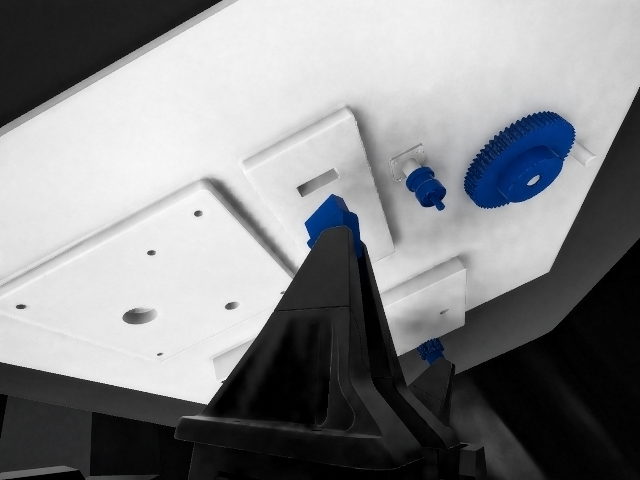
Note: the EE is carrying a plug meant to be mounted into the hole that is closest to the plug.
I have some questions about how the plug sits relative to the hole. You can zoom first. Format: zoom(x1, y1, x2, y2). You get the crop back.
zoom(260, 150, 360, 250)
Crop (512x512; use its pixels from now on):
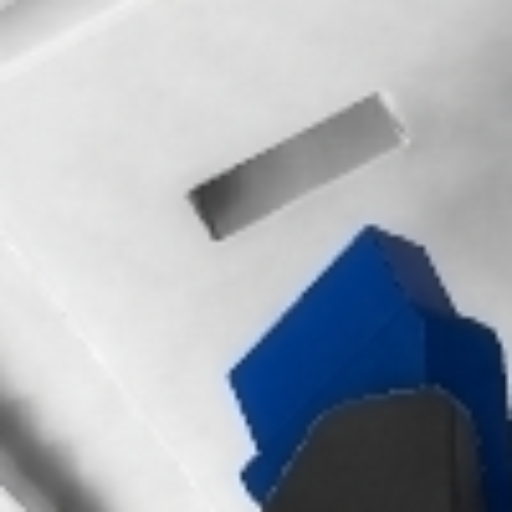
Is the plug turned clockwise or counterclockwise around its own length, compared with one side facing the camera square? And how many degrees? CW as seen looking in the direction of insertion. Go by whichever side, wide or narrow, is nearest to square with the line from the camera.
33.0° counterclockwise
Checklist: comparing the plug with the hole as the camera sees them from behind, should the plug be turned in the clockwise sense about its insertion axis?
Yes
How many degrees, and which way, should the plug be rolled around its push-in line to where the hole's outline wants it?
30.3° clockwise.
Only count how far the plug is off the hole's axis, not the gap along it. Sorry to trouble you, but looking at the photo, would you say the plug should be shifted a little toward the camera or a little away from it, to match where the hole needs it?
away
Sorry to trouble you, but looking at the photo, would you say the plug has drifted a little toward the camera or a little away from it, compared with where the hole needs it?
toward
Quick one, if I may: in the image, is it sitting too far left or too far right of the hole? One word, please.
left
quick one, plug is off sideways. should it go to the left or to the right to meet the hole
to the right
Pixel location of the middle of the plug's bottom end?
[323, 312]
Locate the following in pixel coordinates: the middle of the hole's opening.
[299, 168]
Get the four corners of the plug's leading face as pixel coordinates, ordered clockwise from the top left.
[367, 223], [424, 246], [282, 392], [225, 375]
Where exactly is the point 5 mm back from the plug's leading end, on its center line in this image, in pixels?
[344, 357]
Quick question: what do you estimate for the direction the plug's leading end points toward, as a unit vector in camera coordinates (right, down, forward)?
[-0.32, -0.76, 0.56]
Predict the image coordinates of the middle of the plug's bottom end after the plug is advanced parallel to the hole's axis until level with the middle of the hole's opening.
[249, 158]
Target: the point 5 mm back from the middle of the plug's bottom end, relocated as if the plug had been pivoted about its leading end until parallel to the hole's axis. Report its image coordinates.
[344, 356]
